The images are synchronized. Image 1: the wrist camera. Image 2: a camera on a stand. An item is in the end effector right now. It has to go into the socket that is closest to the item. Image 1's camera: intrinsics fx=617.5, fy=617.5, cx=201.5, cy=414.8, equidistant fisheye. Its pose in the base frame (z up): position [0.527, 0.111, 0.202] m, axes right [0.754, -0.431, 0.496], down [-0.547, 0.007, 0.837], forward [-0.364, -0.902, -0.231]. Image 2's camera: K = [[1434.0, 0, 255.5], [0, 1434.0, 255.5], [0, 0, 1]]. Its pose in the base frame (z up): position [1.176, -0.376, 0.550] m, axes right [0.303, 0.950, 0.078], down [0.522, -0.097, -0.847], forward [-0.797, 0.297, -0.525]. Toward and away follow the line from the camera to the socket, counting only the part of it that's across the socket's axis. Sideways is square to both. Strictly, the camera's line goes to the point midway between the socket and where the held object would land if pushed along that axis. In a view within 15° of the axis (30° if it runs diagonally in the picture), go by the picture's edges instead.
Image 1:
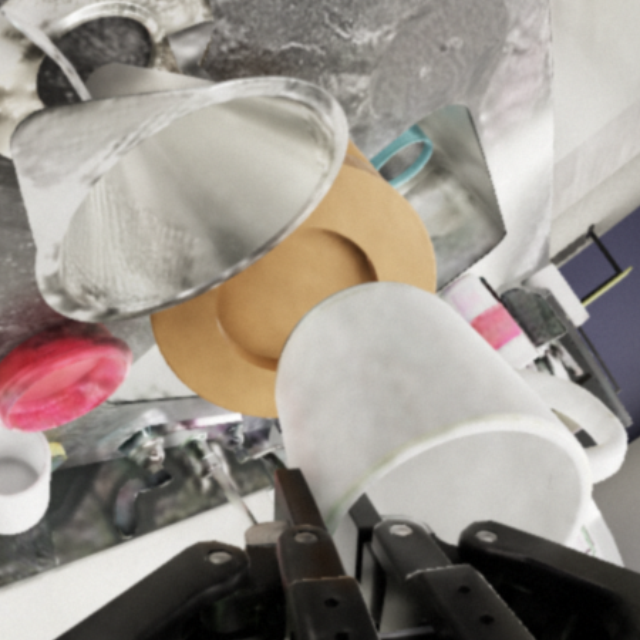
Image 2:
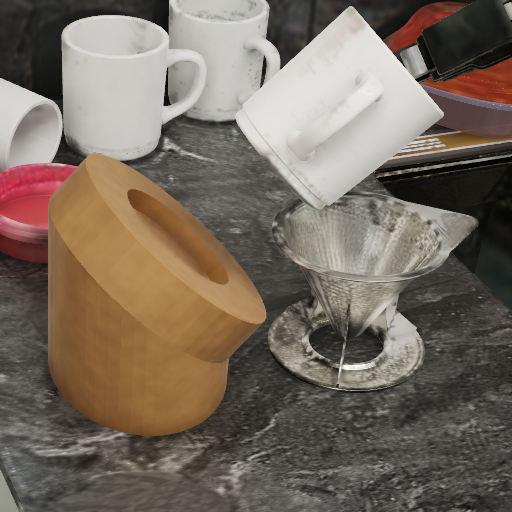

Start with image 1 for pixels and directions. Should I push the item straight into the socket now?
Not yet. Tilt the item's rear end 6° further from the camera, pivoting on its leading end. Shift the item 1.51 cm to the left and 0.72 cm further from the camera. Then guide it straight in.
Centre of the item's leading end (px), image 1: (371, 369)
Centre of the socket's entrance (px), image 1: (299, 304)
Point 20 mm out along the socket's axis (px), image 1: (309, 326)
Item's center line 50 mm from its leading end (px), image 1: (413, 452)
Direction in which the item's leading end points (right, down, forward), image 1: [-0.04, -0.57, 0.82]
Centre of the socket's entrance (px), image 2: (178, 236)
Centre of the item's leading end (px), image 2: (276, 163)
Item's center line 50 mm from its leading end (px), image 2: (342, 105)
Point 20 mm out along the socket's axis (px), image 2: (201, 212)
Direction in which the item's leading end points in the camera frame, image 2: [-0.75, 0.64, 0.16]
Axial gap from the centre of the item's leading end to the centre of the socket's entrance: 7.27 cm
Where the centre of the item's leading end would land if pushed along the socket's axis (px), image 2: (190, 254)
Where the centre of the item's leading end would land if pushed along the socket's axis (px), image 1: (322, 278)
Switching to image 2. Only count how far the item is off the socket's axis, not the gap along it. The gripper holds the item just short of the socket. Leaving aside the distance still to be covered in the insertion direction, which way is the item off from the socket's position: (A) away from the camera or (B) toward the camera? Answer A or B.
B
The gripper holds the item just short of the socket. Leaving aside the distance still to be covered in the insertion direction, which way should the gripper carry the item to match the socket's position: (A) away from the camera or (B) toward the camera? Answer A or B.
A
